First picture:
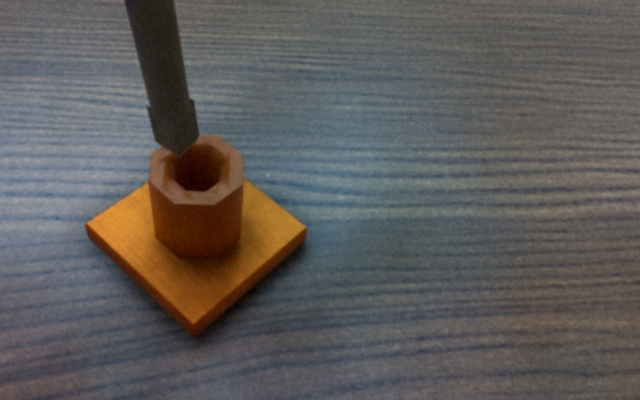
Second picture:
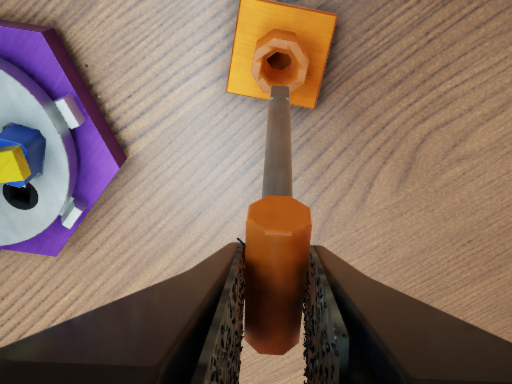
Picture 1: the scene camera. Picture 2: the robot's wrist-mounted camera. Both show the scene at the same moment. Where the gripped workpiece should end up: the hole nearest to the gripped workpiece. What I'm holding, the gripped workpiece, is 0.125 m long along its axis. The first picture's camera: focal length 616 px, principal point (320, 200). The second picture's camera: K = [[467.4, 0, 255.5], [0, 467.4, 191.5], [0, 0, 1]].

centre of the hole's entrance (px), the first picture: (197, 167)
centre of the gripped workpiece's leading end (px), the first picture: (178, 144)
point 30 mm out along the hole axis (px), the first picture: (194, 87)
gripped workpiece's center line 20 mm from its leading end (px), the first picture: (167, 90)
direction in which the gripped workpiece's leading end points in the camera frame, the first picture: [-0.07, 0.54, 0.84]
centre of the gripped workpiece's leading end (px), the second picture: (279, 92)
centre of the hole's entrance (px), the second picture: (279, 67)
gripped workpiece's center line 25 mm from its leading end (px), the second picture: (279, 115)
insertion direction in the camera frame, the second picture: [0.04, -0.46, 0.89]
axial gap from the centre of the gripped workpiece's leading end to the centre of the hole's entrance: 16 mm
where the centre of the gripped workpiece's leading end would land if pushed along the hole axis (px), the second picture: (279, 83)
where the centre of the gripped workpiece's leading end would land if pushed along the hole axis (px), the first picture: (181, 183)
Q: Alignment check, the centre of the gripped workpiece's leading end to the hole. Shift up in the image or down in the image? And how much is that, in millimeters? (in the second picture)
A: 7 mm up
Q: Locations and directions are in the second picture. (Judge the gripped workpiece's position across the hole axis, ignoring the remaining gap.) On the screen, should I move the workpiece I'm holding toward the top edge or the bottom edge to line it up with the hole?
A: top
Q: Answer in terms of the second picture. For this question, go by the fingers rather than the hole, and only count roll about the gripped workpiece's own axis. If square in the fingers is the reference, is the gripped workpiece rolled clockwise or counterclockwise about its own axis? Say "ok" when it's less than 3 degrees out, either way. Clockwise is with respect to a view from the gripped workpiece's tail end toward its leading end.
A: ok
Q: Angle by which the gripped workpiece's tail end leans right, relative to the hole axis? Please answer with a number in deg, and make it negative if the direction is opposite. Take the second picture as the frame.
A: -0.6
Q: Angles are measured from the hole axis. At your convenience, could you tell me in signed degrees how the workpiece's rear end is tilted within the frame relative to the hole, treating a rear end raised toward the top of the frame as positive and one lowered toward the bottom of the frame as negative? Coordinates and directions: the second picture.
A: -6.2°
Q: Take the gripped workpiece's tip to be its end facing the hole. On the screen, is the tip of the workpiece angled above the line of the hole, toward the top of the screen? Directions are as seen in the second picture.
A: Yes
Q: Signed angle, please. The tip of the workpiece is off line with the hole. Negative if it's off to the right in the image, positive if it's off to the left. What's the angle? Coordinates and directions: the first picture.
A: -4.5°
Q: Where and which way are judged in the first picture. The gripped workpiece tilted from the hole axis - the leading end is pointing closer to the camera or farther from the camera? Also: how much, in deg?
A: 4.4 degrees farther
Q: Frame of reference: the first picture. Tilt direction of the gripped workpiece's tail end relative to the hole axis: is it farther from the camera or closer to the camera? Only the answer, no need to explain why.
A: closer
